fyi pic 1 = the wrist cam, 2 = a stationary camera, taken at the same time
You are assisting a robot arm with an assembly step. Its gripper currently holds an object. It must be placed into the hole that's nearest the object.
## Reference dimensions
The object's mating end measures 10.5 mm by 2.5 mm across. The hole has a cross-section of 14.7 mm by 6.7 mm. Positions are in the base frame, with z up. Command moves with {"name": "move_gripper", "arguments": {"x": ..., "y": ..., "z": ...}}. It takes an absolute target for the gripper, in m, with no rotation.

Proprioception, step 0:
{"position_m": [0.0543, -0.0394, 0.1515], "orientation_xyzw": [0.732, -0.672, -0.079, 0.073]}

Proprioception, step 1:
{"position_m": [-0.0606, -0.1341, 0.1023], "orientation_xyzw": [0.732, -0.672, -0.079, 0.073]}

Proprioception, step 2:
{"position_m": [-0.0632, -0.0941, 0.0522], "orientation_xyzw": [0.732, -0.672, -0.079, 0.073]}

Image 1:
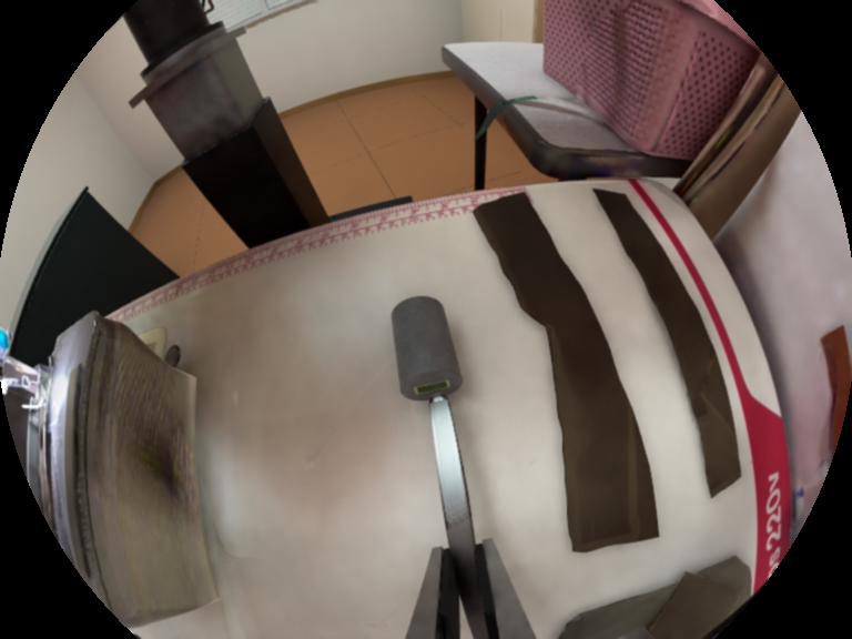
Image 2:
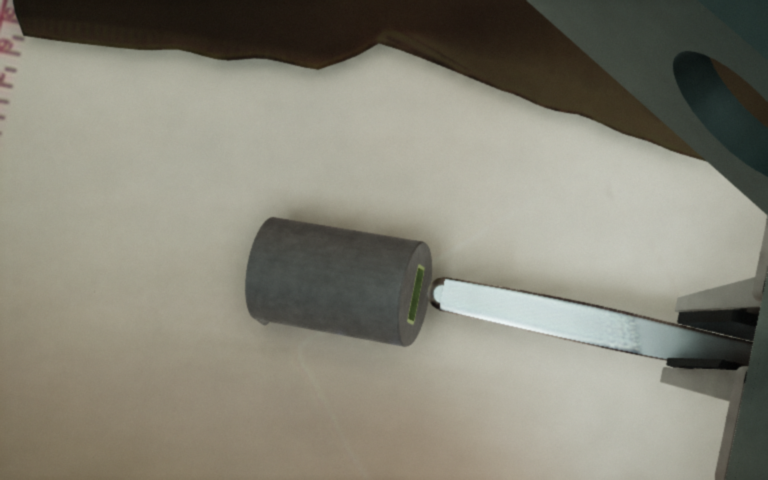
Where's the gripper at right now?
[-0.0632, -0.0941, 0.0522]
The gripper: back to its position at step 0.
{"name": "move_gripper", "arguments": {"x": 0.0543, "y": -0.0394, "z": 0.1515}}
